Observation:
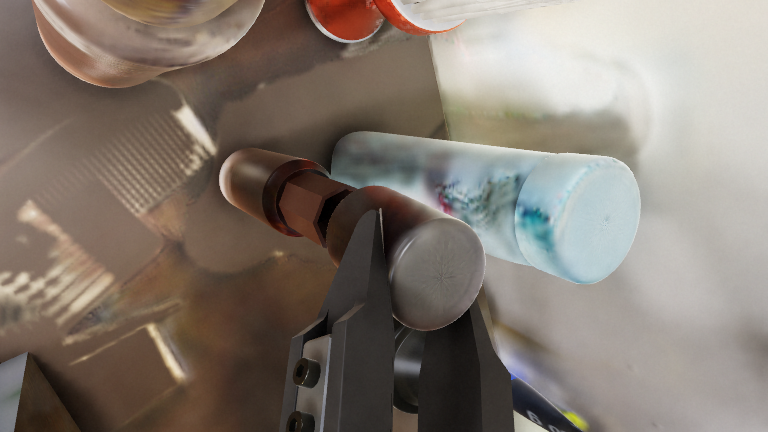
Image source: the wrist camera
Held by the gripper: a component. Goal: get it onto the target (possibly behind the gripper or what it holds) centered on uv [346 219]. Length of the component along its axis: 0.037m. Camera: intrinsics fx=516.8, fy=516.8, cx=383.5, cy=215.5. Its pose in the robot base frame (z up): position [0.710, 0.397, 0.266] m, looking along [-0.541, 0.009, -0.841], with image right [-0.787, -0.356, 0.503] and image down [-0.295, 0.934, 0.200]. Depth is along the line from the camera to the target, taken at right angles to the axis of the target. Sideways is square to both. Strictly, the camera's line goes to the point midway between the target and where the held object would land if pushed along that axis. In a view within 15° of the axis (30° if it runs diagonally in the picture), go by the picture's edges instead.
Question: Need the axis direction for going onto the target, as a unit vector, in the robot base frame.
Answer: [0.00, 0.00, -1.00]

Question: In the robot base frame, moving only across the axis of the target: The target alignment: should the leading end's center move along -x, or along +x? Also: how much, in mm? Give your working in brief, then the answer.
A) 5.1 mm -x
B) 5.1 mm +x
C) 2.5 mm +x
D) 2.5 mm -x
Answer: Move toward the bottom of the picture ≈ -0.4 mm, along [0.09, 1.00, 0.00]
Move to the far side ≈ 2.5 mm, along [-1.00, 0.09, 0.00]
x: -0.4 × 0.09 + 2.5 × -1.0 = -2.5 mm
So: D

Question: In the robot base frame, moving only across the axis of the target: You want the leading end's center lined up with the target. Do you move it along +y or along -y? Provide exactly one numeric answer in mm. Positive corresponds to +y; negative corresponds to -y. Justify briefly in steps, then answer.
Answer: Move toward the bottom of the picture ≈ -0.4 mm, along [0.09, 1.00, 0.00]
Move to the far side ≈ 2.5 mm, along [-1.00, 0.09, 0.00]
y: -0.4 × 1.0 + 2.5 × 0.09 = -0.2 mm
So: -0.2

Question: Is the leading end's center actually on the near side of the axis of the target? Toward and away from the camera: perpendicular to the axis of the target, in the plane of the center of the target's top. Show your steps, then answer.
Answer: Leading end at (370, 232), target at (346, 219)
Gap along the axis ≈ 21.2 mm
Pushed straight on, it lands at (339, 218)
Its miss has a component of 6.5 px to the near side
Scale that way ≈ 2.61 px/mm
Offset = 6.5 / 2.61 = 2.5 mm
So: Yes

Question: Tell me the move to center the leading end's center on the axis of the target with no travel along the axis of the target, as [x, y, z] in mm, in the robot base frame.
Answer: [-2.5, -0.2, 0.0]

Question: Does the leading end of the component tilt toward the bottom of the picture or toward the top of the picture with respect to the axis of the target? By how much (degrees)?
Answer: Up, 4 degrees

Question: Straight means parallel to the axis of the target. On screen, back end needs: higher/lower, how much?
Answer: Higher, 4°

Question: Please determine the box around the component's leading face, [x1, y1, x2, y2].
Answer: [326, 185, 411, 277]

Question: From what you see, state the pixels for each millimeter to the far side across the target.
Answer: 2.6

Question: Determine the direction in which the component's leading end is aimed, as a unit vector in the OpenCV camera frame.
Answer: [-0.47, -0.26, 0.84]

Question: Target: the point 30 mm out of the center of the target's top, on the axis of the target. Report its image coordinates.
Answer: (392, 241)

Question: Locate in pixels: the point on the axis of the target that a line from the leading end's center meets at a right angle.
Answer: (377, 234)
